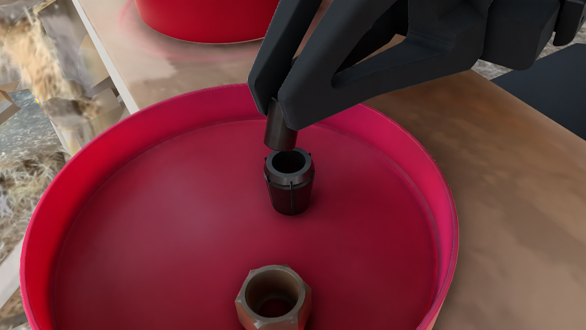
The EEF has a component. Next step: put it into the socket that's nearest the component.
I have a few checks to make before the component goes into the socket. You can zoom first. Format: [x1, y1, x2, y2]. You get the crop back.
[240, 90, 340, 190]
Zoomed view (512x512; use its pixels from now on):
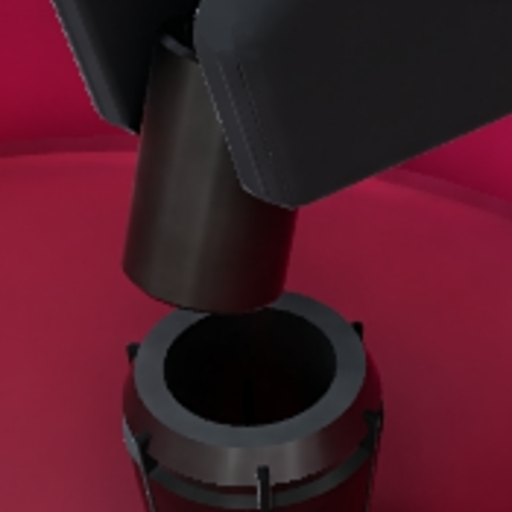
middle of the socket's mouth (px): (250, 365)
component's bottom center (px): (202, 279)
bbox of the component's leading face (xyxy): [120, 243, 283, 318]
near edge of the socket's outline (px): (254, 427)
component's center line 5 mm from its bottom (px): (215, 201)
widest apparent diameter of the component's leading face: 165 px
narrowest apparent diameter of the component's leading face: 71 px
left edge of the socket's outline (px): (162, 371)
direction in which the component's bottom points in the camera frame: [-0.16, 0.87, 0.46]
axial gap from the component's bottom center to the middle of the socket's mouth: 5 mm
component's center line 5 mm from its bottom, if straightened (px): (197, 213)
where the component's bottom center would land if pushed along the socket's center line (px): (206, 338)
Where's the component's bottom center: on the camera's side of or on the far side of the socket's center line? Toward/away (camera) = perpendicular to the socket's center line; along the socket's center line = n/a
far side
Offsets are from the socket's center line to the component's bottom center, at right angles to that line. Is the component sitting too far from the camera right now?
Yes
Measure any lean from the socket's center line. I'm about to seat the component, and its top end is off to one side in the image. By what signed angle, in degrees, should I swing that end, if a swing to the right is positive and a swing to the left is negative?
-12°
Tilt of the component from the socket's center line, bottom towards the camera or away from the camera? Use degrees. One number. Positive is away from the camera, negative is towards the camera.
-16
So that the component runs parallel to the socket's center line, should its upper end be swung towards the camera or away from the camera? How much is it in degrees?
towards, 16°
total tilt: 20°
